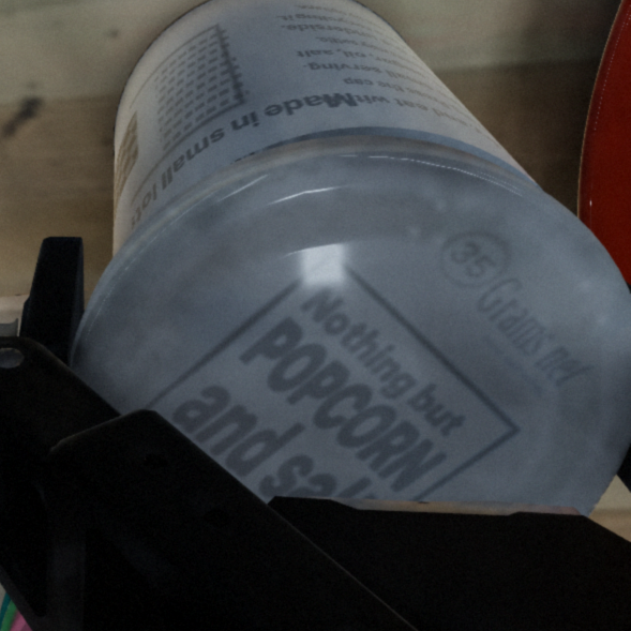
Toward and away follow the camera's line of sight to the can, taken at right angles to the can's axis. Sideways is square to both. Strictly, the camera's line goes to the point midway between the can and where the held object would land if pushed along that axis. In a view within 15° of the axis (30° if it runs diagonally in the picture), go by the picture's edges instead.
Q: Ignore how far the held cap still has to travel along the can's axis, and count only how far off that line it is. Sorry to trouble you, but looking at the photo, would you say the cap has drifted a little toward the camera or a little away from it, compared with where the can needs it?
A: toward

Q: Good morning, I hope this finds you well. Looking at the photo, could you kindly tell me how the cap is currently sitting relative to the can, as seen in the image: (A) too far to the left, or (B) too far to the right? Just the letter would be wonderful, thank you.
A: A
